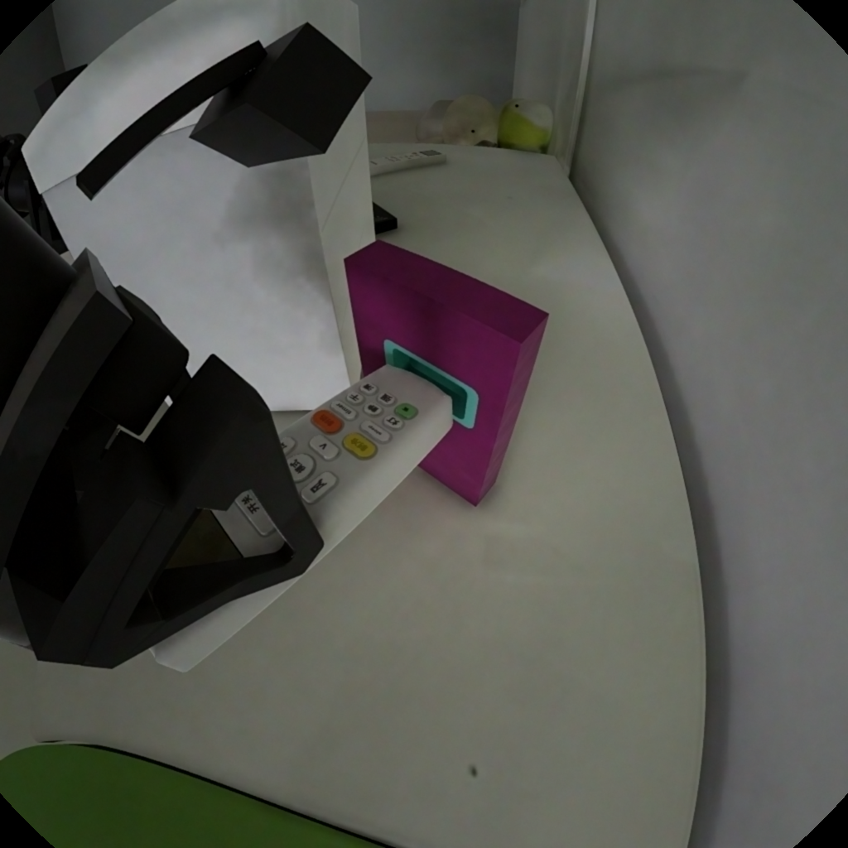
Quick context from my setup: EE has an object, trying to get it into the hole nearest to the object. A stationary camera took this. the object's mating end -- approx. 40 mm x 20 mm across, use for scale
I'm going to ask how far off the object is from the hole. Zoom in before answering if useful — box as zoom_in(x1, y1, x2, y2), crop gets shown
zoom_in(150, 290, 600, 740)
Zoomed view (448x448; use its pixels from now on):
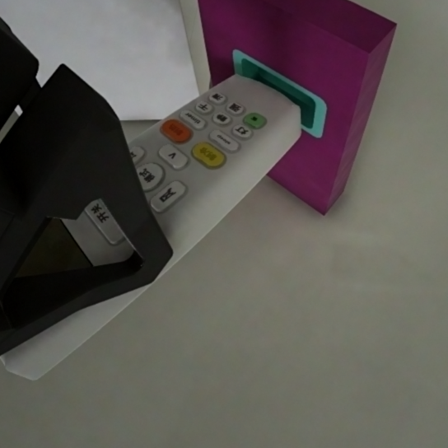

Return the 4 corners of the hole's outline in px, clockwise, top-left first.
(240, 55), (316, 100), (312, 131), (243, 87)

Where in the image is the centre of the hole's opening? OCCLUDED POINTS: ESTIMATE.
(276, 93)

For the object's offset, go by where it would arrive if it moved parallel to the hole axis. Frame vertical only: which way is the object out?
Toward the bottom

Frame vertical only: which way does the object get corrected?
Toward the top

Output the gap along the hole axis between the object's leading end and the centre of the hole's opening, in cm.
0.5 cm

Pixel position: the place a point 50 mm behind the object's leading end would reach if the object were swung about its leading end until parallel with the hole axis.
(192, 177)

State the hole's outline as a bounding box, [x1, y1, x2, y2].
[240, 55, 316, 131]

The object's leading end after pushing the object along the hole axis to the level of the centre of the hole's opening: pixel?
(278, 94)

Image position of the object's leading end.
(271, 101)

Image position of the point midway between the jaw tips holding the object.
(120, 227)

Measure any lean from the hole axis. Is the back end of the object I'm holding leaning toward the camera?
Yes.

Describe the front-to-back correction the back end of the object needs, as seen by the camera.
Leaning away from the camera

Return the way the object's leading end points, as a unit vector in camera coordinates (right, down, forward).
[0.67, -0.57, 0.48]

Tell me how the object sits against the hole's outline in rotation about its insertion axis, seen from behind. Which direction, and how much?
Counterclockwise, 9 degrees

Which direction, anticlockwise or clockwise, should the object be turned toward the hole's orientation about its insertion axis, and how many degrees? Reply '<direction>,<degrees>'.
clockwise,9

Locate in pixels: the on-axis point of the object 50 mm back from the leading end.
(186, 169)

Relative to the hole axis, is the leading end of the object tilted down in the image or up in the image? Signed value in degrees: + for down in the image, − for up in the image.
5

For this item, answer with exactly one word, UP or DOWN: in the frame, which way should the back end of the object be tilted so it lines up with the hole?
DOWN
